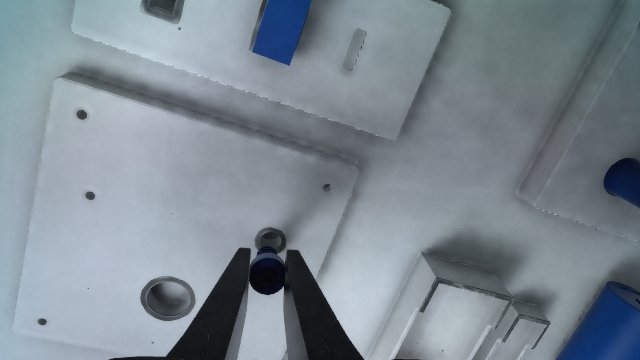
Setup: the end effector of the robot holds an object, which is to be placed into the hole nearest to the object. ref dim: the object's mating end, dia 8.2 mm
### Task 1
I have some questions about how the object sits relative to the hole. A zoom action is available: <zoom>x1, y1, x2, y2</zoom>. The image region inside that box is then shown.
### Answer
<zoom>190, 210, 310, 330</zoom>
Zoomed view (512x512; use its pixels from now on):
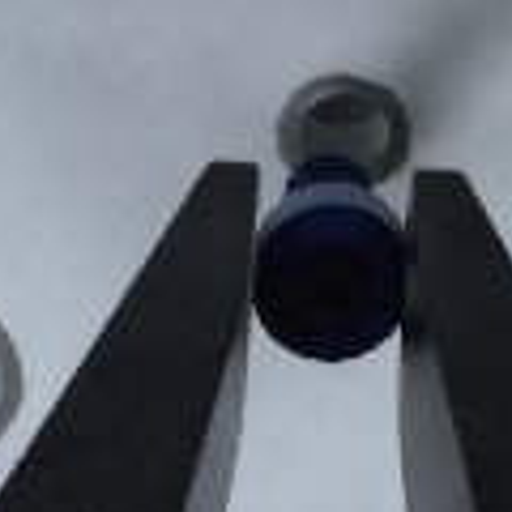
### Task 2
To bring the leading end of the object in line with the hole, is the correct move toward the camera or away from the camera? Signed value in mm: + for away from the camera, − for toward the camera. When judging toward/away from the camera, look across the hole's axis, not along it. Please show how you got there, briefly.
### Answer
Leading end at [327, 196], hole at [343, 135]
Gap along the axis ≈ 3.8 mm
Pushed straight in, it lands at [327, 175]
Its miss has a component of 39.7 px away from the camera
Scale that way ≈ 9.22 px/mm
Offset = 39.7 / 9.22 = 4.3 mm
Answer: -4.3
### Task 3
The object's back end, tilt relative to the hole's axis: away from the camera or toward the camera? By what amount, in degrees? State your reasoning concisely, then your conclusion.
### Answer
If it were straight, the object would be seen about 32° from end-on
It's seen about 13° from end-on
Its back end leans 32 - 13 = 19° toward the camera, so its leading end points away from the camera
Answer: Toward, 19°
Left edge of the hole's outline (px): [295, 137]
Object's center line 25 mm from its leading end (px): [331, 269]
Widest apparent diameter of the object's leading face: 89 px
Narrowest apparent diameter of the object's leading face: 86 px
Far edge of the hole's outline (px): [344, 176]
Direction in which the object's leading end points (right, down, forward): [-0.13, -0.06, 0.99]
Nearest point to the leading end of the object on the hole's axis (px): [343, 155]
